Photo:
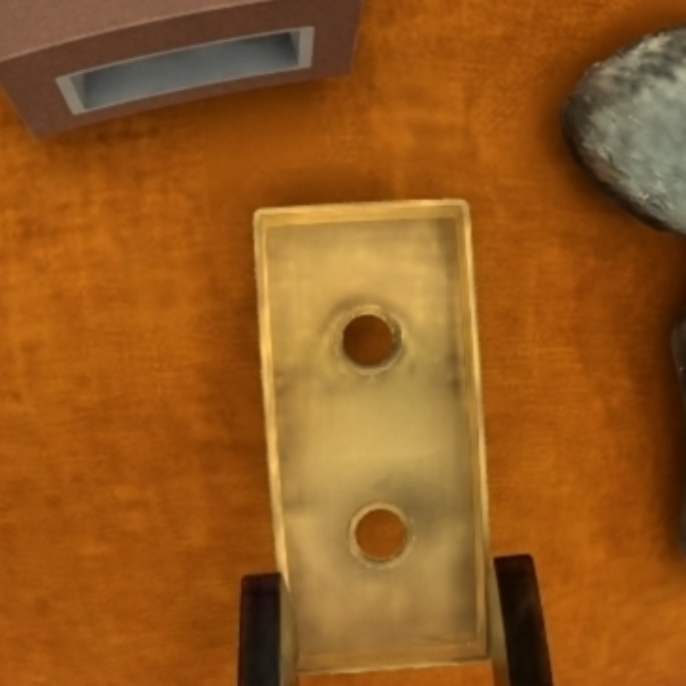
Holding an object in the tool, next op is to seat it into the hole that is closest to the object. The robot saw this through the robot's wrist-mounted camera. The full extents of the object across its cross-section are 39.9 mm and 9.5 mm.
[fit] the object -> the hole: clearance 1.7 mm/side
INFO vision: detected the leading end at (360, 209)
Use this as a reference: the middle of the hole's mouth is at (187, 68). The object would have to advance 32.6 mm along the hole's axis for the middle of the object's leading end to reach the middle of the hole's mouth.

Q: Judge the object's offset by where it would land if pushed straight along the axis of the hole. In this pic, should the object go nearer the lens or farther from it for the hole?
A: Nearer

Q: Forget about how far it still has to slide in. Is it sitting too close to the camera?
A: No

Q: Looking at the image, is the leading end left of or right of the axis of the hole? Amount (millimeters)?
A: right, 26.7 mm

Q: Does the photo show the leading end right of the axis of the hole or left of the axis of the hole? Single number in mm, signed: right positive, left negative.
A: 26.7

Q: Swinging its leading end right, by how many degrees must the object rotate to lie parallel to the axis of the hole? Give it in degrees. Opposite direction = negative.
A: -9

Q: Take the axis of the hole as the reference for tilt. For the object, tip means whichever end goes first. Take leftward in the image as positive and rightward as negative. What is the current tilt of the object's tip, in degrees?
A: -9°

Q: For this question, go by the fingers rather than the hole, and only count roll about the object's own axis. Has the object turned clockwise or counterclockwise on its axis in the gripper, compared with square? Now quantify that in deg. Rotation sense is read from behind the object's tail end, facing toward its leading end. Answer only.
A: clockwise, 3°

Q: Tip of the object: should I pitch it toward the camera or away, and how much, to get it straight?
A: Away, 5°

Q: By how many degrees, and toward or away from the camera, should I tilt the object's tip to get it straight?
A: 5 degrees, away from the camera.

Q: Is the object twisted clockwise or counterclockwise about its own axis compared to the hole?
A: counterclockwise

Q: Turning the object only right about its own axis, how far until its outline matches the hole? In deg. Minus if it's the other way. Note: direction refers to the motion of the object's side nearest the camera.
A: 5

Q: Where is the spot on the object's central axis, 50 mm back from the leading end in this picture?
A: (376, 472)

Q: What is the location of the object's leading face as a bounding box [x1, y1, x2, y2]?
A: [252, 198, 468, 222]

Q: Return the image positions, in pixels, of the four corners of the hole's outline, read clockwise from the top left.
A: (68, 76), (300, 30), (298, 66), (84, 110)

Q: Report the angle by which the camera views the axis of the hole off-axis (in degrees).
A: 55°

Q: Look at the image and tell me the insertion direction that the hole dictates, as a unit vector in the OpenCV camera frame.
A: [-0.22, -0.98, 0.01]

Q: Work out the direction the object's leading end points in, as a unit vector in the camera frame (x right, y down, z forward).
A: [-0.06, -1.00, -0.07]

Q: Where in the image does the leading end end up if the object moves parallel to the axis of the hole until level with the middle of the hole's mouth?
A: (327, 70)

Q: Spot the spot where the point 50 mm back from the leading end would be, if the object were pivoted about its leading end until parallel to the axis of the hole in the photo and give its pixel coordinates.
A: (419, 466)

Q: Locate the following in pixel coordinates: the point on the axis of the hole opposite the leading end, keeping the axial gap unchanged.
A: (211, 217)
